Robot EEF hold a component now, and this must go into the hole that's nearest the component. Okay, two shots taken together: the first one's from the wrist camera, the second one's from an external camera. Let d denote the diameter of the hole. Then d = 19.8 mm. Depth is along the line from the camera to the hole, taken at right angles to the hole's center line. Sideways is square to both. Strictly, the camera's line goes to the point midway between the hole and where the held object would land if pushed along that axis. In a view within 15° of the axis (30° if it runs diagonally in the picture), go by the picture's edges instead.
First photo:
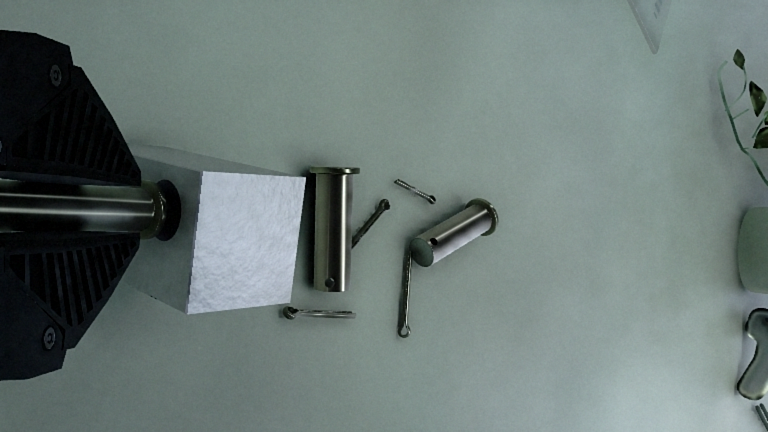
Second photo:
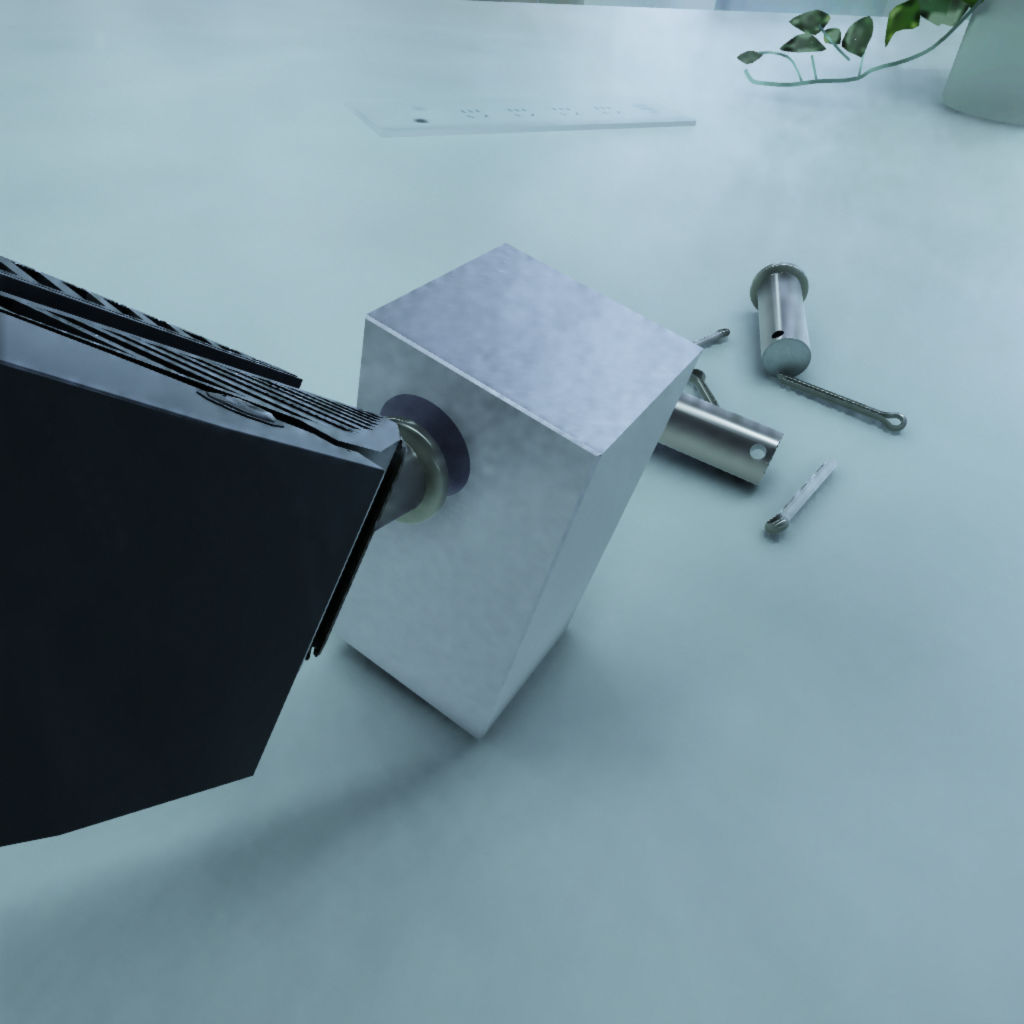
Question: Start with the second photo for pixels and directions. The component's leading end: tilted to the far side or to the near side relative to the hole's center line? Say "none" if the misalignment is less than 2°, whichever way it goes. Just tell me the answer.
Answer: Far side

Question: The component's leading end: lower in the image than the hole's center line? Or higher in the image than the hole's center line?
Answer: Lower

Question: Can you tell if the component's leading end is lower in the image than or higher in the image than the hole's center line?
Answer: Lower

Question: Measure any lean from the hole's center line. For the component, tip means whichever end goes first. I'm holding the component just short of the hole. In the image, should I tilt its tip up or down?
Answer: Up

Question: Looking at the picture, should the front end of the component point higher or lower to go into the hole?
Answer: higher

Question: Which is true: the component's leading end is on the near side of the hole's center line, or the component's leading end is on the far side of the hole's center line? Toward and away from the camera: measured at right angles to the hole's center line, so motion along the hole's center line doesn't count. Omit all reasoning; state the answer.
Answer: Far side

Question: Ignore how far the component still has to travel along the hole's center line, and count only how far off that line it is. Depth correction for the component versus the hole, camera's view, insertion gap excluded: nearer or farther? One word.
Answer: nearer
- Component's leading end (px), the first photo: x=147, y=209
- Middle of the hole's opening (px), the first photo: x=163, y=210
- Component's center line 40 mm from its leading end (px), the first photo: x=29, y=206
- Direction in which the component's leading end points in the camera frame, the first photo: [0.51, 0.01, 0.86]
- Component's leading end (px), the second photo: x=405, y=468
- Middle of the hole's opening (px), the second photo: x=423, y=446
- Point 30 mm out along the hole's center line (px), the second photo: x=297, y=541
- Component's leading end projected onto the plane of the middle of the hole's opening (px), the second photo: x=422, y=454
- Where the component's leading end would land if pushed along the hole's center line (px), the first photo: x=160, y=210

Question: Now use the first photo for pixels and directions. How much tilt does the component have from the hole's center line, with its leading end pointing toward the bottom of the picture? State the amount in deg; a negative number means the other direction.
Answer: 1
